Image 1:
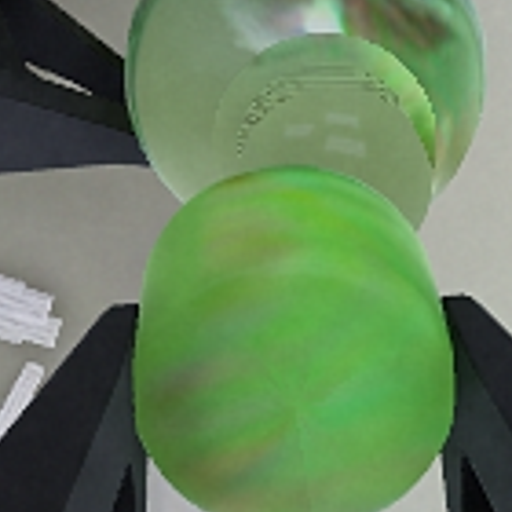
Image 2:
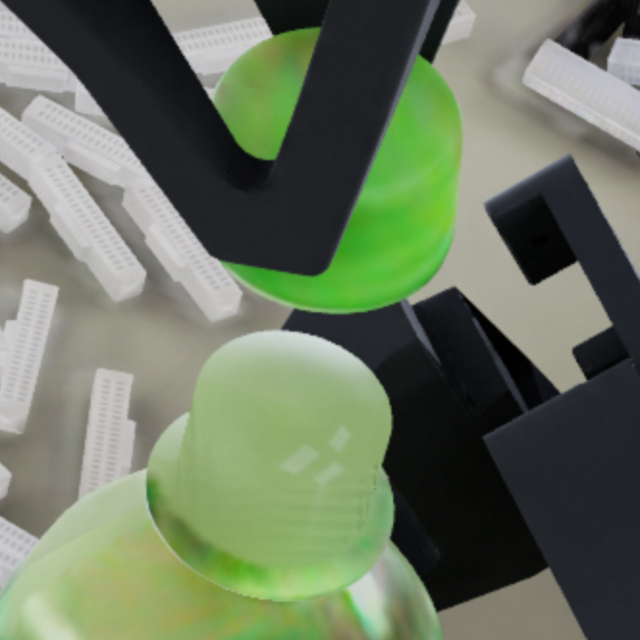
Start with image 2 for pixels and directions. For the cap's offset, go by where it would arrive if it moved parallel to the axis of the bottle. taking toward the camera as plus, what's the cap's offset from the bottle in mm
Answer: -7.2 mm
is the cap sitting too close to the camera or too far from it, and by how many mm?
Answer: too far from the camera, 7.2 mm
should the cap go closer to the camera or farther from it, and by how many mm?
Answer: closer to the camera, 7.2 mm
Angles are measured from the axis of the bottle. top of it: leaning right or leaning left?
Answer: left
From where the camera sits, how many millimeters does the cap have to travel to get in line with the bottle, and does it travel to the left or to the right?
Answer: 2.4 mm, to the right
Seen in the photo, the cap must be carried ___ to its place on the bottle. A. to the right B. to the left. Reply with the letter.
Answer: A
